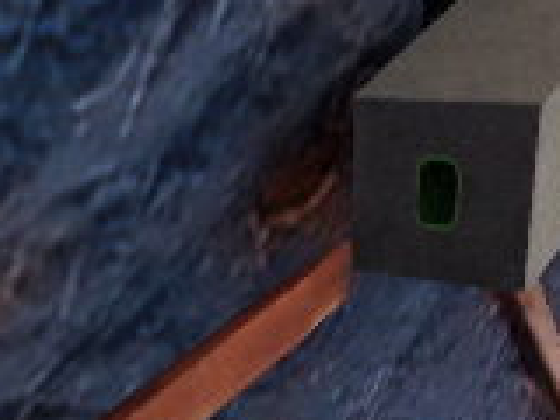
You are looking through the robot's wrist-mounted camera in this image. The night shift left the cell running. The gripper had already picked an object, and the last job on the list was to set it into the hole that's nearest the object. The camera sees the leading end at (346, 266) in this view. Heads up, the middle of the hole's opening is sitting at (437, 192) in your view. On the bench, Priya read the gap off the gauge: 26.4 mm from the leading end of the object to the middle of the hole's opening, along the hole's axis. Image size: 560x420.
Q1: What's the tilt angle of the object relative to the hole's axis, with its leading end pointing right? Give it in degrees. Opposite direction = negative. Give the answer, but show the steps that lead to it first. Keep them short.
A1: Leading end at (346, 266)
30 mm back along its center line: (228, 357)
If it were straight, that would be at (258, 362)
The difference has a component of 26.1 px left
At about 7.56 px/mm, that's 26.1 / 7.56 = 3.5 mm
Its rear end leans asin(3.5 / 30) = 7° that way, so its leading end points right
Answer: 7

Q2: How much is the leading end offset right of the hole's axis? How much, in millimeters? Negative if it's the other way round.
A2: -2.6

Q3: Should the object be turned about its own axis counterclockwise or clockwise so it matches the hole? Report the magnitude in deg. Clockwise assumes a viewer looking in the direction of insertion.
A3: Counterclockwise, 1 degree

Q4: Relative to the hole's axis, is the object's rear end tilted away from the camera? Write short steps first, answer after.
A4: Leading end at (346, 266)
30 mm back along its center line: (228, 357)
If it were straight, that would be at (258, 362)
The difference has a component of 14.4 px away from the camera
At about 5.52 px/mm, that's 14.4 / 5.52 = 2.6 mm
Its rear end leans asin(2.6 / 30) = 5° that way, so its leading end points toward the camera
Answer: Yes

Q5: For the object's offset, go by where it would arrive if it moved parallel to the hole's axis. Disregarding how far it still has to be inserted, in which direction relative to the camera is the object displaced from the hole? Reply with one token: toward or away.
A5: away

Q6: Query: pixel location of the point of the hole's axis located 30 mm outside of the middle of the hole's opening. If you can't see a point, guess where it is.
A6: (362, 276)

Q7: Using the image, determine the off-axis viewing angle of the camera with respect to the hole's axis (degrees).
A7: 30 degrees

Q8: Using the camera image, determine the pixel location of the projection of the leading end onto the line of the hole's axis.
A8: (371, 265)

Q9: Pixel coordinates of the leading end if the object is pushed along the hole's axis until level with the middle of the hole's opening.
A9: (412, 194)
